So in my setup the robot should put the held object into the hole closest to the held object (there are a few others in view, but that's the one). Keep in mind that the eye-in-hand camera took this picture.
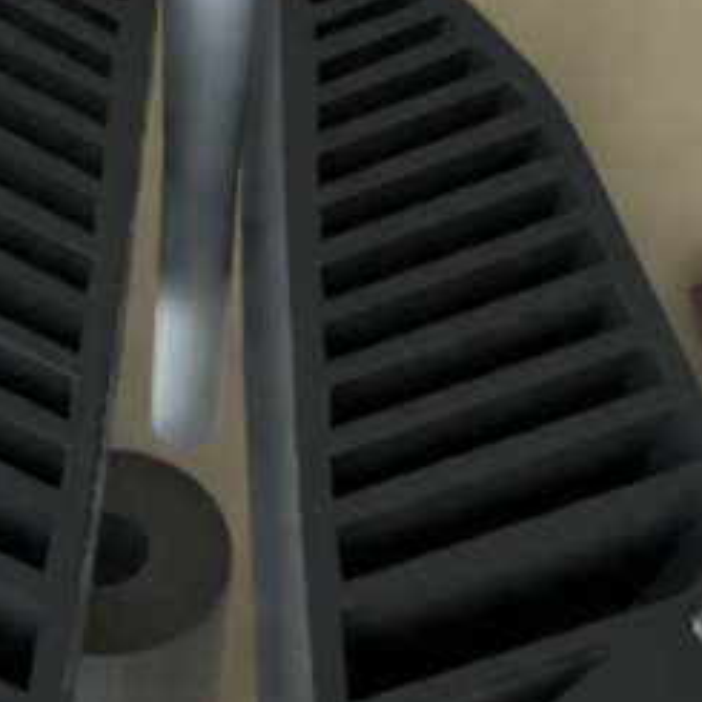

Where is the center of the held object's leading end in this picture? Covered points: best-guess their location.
[186, 423]
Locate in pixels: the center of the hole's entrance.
[103, 548]
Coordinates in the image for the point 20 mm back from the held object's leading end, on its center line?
[198, 194]
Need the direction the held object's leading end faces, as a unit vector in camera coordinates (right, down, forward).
[-0.06, 0.75, 0.66]
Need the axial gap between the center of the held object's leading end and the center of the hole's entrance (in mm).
2.6
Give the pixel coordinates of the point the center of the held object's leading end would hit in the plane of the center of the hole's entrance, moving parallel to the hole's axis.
[184, 448]
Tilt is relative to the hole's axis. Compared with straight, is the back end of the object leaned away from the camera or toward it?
Away from the camera
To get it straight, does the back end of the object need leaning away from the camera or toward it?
Toward the camera
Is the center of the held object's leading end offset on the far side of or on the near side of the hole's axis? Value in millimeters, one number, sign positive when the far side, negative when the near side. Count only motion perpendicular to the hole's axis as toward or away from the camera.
8.4
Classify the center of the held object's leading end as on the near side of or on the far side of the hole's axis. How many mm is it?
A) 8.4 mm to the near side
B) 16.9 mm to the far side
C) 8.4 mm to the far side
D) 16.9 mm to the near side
C
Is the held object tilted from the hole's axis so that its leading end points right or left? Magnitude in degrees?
0 degrees
